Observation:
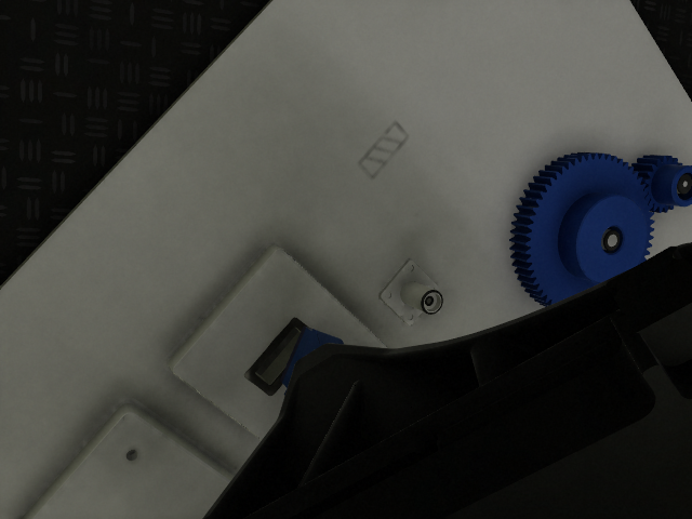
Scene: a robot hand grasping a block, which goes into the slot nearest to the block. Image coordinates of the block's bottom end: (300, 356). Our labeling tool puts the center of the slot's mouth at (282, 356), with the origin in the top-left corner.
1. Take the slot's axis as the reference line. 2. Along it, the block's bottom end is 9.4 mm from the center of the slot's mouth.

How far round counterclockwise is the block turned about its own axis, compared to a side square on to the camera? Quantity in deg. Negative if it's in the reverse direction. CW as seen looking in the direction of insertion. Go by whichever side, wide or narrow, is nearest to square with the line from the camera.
21
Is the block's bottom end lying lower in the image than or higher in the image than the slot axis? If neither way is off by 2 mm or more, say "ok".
Higher
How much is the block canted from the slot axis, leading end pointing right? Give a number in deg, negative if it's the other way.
0
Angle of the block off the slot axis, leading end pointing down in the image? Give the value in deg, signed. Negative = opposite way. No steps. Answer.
-1
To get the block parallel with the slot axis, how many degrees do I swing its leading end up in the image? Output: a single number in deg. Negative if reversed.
-1
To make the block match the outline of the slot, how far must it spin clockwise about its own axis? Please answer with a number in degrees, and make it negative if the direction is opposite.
19
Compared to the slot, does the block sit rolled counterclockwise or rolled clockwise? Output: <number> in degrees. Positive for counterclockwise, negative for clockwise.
19
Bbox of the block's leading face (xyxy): [279, 325, 321, 386]
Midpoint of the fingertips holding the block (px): (326, 365)
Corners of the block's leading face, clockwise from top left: (303, 325), (321, 331), (298, 386), (279, 380)
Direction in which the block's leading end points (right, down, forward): [-0.40, -0.19, 0.89]
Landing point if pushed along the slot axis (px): (290, 347)
